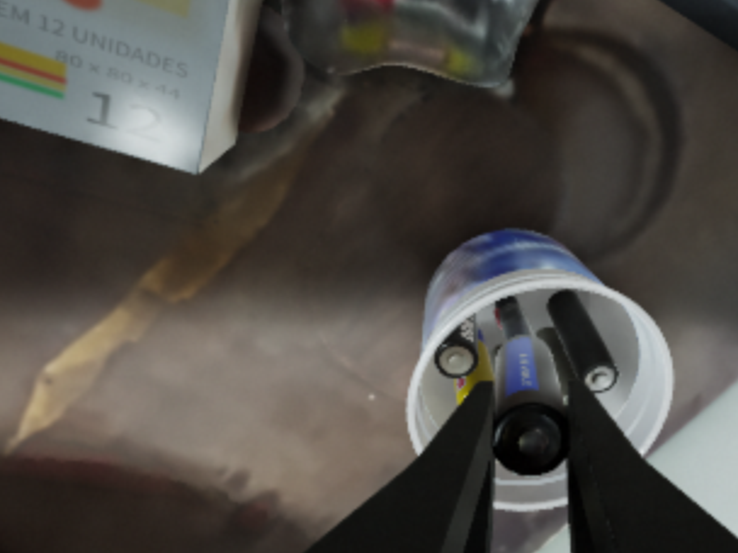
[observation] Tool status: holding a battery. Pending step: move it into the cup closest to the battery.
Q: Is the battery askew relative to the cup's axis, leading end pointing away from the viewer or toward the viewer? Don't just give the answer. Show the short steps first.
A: Leading end at (524, 361)
50 mm back along its center line: (532, 443)
If it were straight, that would be at (573, 497)
The difference has a component of 57.6 px toward the viewer
At about 4.36 px/mm, that's 57.6 / 4.36 = 13.2 mm
Its back end leans asin(13.2 / 50) = 15° that way, so its leading end points away from the viewer
Final answer: Away

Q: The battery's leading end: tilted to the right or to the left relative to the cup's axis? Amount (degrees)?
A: Right, 4°

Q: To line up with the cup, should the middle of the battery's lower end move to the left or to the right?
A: Right

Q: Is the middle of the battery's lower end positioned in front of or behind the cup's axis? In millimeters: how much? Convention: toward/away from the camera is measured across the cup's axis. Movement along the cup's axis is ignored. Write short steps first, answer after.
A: Leading end at (524, 361), cup at (546, 405)
Gap along the axis ≈ 20.7 mm
Pushed straight in, it lands at (511, 324)
Its miss has a component of 87.6 px toward the viewer
Scale that way ≈ 2.93 px/mm
Offset = 87.6 / 2.93 = 29.9 mm
Final answer: In front, 29.9 mm

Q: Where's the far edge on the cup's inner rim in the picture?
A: (579, 495)

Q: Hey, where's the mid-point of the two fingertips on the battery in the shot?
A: (531, 405)
